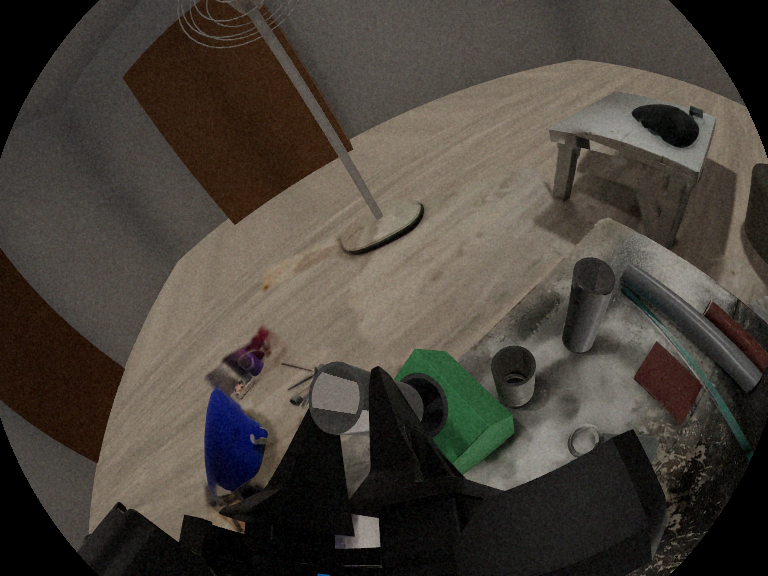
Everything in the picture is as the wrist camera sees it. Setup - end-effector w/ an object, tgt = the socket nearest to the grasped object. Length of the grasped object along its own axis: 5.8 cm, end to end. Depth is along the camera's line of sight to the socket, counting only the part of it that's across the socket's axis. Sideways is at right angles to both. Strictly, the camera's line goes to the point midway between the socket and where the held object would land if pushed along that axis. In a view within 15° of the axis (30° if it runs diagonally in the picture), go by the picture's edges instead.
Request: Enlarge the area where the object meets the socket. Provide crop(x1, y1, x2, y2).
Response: crop(250, 240, 490, 480)
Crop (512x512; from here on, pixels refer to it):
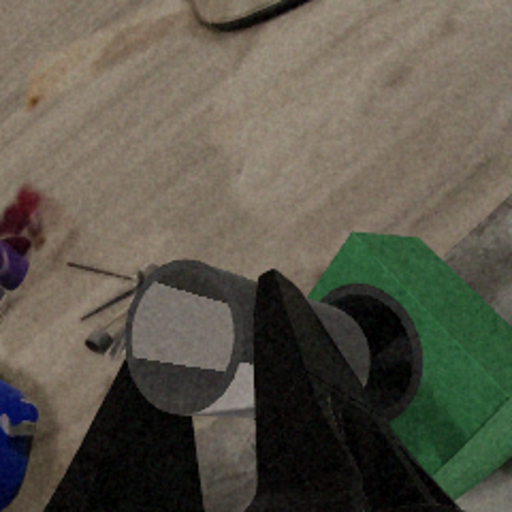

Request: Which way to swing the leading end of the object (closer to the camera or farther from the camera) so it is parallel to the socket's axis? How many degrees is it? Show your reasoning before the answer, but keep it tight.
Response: If it were straight, the object would be seen about 42° from end-on
It's seen about 30° from end-on
Its rear end leans 42 - 30 = 12° closer to the camera, so its leading end points farther from the camera
Answer: closer, 12 deg

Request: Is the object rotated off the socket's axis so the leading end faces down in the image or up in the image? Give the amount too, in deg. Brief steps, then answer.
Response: Leading end at (316, 360)
50 mm back along its center line: (202, 340)
If it were straight, that would be at (169, 375)
The difference has a component of 31.4 px up in the image
At about 4.37 px/mm, that's 31.4 / 4.37 = 7.2 mm
Its rear end leans asin(7.2 / 50) = 8° that way, so its leading end points down in the image
Answer: down, 8 deg

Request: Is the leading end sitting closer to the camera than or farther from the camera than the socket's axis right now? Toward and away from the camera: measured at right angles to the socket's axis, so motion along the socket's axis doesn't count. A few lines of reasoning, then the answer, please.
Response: Leading end at (316, 360), socket at (358, 355)
Gap along the axis ≈ 17.2 mm
Pushed straight in, it lands at (353, 355)
Its miss has a component of 5.0 px farther from the camera
Scale that way ≈ 2.58 px/mm
Offset = 5.0 / 2.58 = 1.9 mm
Answer: farther

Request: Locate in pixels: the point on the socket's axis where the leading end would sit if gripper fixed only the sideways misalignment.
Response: (321, 360)
